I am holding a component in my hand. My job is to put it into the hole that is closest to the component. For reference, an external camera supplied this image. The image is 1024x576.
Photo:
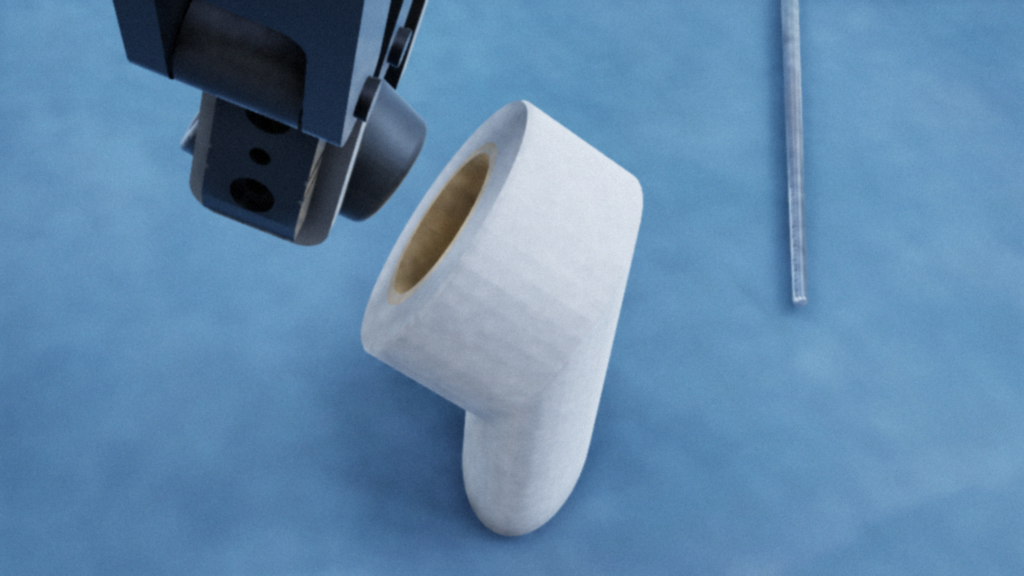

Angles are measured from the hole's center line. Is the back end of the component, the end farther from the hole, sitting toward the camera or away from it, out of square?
Toward the camera

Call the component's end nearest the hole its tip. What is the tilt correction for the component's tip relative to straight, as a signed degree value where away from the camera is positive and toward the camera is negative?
-2°

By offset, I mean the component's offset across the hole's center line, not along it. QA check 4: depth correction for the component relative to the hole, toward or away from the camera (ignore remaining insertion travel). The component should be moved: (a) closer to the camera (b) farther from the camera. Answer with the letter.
a

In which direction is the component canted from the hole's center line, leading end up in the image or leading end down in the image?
down

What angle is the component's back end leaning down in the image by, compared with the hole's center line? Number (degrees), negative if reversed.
-2
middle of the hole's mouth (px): (440, 222)
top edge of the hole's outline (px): (485, 152)
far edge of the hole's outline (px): (426, 213)
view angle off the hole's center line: 77°
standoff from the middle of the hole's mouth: 10.6 mm
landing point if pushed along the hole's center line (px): (446, 208)
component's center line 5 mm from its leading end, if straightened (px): (369, 158)
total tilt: 3°
